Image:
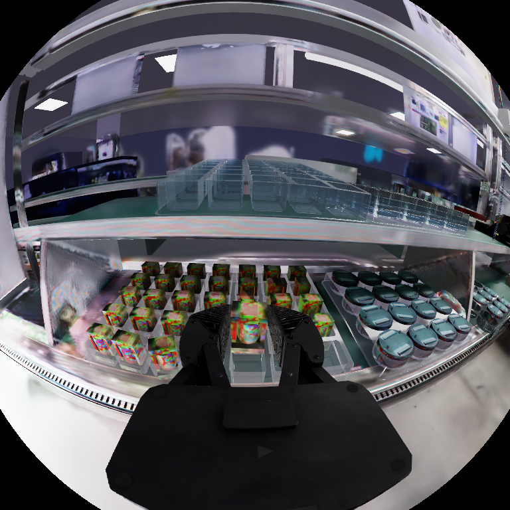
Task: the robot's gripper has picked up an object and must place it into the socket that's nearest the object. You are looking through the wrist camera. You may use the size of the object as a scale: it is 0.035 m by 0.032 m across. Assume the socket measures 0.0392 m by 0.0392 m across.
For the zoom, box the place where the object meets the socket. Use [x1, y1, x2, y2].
[210, 290, 310, 390]
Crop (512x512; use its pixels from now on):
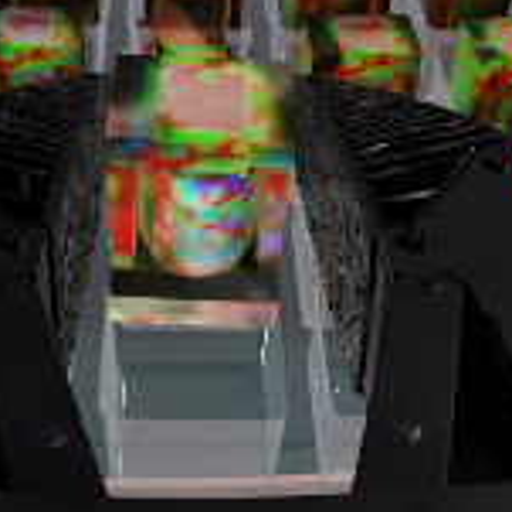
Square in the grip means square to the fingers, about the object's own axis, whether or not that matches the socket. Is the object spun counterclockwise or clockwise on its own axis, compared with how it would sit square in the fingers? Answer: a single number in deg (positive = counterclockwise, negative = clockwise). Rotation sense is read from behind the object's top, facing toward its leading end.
-2
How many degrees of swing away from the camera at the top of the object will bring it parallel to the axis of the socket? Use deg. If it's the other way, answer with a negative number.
8
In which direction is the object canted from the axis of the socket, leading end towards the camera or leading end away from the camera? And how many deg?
away, 8°
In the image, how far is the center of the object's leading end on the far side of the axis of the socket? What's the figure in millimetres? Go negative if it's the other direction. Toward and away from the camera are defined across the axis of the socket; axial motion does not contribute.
2
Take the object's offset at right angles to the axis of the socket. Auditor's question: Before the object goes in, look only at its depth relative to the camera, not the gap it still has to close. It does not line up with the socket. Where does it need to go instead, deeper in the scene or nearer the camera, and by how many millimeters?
Nearer the camera, 2 mm
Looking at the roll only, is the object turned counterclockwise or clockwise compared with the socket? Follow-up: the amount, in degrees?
clockwise, 2°
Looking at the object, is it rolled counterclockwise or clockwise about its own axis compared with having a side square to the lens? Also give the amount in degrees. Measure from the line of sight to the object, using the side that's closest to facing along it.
0°
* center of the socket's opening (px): [194, 346]
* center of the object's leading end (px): [194, 266]
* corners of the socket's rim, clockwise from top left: [107, 277], [278, 280], [291, 418], [98, 416]
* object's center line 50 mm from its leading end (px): [201, 105]
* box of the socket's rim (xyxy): [98, 277, 291, 418]
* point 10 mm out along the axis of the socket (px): [195, 318]
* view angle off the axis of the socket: 38°
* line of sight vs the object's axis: 34°
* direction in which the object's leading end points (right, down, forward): [-0.05, 0.85, 0.52]
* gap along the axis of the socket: 25 mm
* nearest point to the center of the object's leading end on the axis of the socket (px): [196, 274]
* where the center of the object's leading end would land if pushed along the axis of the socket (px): [192, 338]
